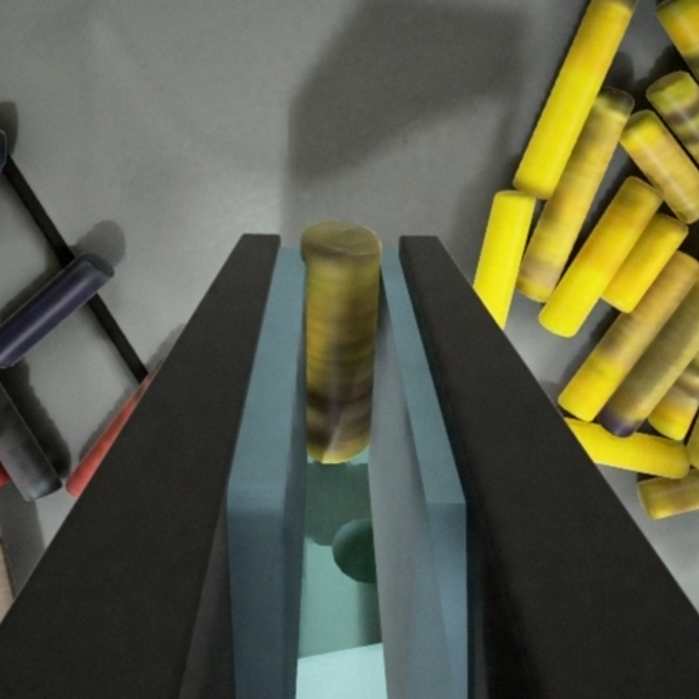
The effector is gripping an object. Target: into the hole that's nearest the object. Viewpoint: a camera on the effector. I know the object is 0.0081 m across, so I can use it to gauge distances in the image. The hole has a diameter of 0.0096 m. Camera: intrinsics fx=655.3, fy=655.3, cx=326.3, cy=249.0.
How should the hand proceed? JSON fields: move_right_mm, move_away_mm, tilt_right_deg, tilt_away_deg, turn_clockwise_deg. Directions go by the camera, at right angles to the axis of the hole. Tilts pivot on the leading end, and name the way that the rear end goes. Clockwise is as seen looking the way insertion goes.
{"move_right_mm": 4.7, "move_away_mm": 0.7, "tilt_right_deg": 0, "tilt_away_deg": -5, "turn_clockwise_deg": 0}
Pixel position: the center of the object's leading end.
(335,446)
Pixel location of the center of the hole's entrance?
(368,549)
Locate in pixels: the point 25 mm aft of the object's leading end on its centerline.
(342,253)
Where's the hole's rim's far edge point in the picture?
(369,517)
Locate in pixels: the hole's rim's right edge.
(405,552)
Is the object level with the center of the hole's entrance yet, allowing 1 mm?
No
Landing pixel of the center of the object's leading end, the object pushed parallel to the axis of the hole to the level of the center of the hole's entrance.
(332,551)
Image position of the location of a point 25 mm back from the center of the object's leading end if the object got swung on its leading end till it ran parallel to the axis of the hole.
(341,263)
